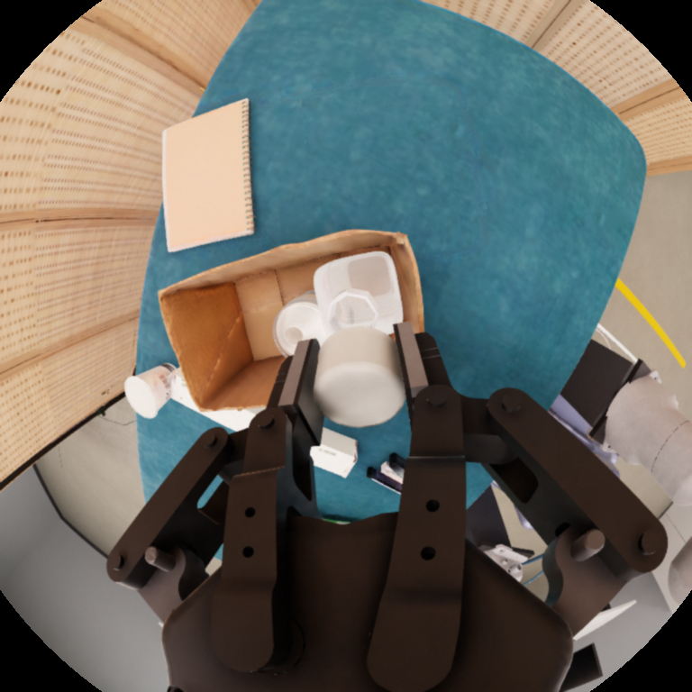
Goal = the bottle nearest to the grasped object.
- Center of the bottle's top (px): (351, 318)
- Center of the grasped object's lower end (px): (359, 361)
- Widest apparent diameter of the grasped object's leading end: 83 px
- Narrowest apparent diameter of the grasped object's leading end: 64 px
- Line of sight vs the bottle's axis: 15°
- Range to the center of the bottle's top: 14.5 cm
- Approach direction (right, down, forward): [0.13, -0.32, 0.94]
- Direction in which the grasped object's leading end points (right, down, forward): [0.04, -0.60, 0.80]
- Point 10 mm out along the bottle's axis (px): (349, 323)

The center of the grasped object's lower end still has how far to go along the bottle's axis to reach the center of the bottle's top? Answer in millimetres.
Unclear when looking along the axis: roughly 22 to 37 mm. A side view would settle it.
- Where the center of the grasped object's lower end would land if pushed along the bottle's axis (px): (365, 334)
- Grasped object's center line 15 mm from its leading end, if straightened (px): (356, 377)

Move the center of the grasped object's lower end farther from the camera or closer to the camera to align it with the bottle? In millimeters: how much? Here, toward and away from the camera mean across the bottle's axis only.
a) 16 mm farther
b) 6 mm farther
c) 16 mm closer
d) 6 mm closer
d

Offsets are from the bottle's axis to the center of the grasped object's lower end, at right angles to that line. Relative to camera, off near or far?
Far

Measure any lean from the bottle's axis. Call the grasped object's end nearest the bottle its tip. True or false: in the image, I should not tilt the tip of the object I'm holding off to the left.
True

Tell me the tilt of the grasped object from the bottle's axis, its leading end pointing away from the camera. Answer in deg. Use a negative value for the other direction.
-16

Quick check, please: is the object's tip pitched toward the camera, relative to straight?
Yes

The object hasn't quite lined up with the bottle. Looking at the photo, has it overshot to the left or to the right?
It has overshot to the right.

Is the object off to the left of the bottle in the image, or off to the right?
It's off to the right.
